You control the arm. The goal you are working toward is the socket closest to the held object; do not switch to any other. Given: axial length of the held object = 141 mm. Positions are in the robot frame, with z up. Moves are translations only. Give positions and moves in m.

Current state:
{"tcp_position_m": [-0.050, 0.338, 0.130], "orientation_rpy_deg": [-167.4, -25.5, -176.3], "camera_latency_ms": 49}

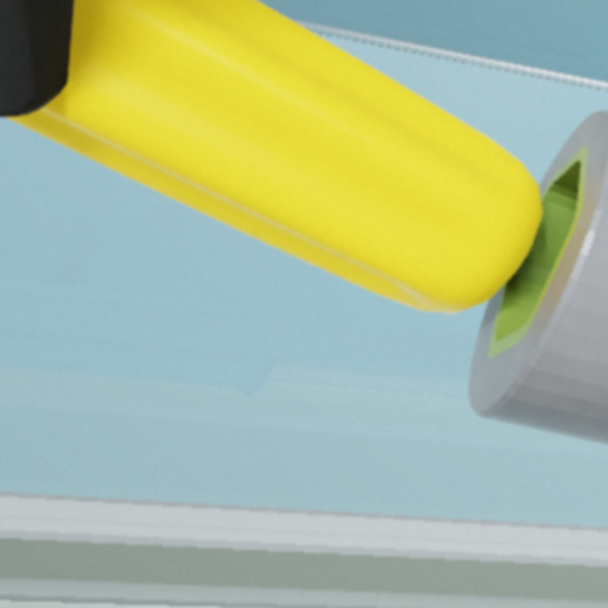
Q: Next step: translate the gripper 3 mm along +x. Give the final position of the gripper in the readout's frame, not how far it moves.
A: [-0.047, 0.338, 0.130]
